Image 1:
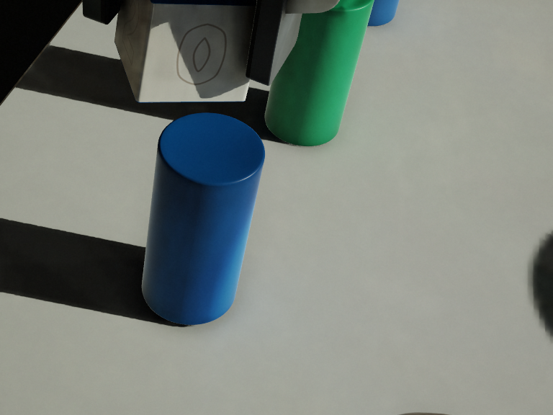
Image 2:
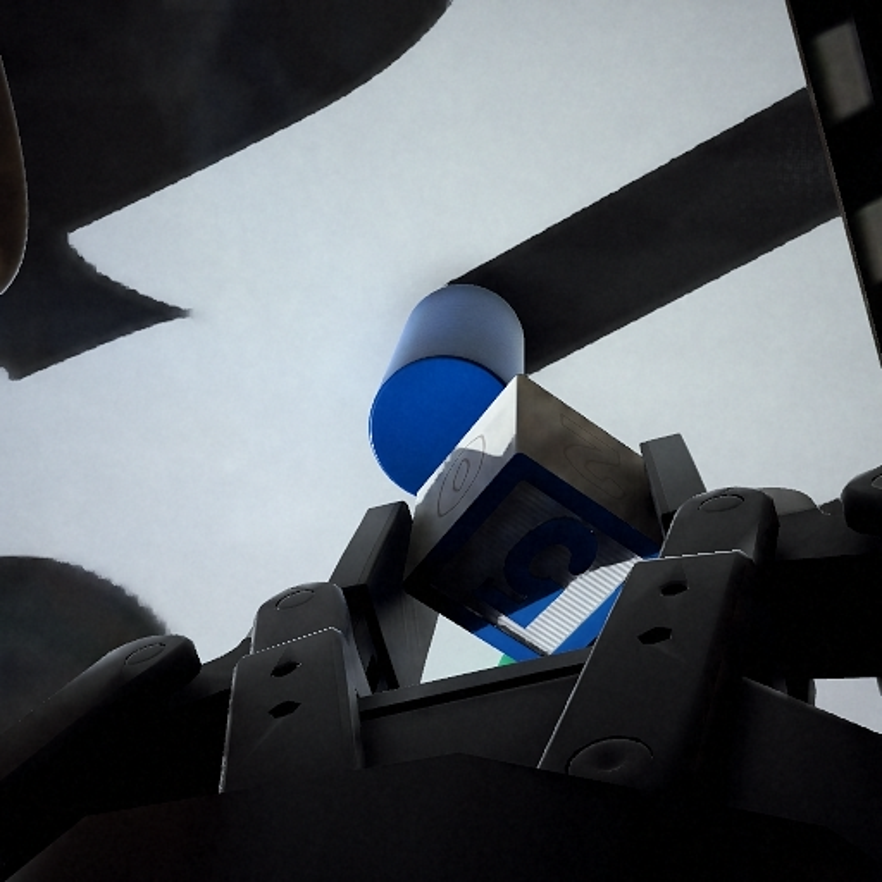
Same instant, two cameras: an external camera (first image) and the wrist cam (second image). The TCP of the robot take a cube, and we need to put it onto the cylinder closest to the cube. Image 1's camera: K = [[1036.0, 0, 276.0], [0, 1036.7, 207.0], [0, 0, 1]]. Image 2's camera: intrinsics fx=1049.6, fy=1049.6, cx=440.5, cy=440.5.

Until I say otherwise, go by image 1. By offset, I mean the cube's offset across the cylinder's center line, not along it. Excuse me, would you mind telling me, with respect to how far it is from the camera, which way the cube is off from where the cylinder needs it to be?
Too far from the camera
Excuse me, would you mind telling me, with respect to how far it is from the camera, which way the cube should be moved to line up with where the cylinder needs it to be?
Nearer the camera
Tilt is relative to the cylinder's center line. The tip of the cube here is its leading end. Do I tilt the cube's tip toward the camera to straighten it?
No.
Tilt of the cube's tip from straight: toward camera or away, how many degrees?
Toward, 4°
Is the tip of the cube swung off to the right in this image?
No.
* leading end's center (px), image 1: (178, 70)
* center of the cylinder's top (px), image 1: (212, 146)
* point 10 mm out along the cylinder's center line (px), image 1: (216, 118)
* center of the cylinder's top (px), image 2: (445, 432)
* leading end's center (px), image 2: (533, 479)
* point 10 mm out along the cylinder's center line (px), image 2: (441, 451)
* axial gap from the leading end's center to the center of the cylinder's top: 15.1 mm
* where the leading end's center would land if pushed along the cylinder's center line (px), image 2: (532, 448)
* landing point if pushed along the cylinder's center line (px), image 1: (173, 112)
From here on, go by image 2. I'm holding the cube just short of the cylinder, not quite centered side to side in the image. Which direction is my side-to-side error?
Rightward.
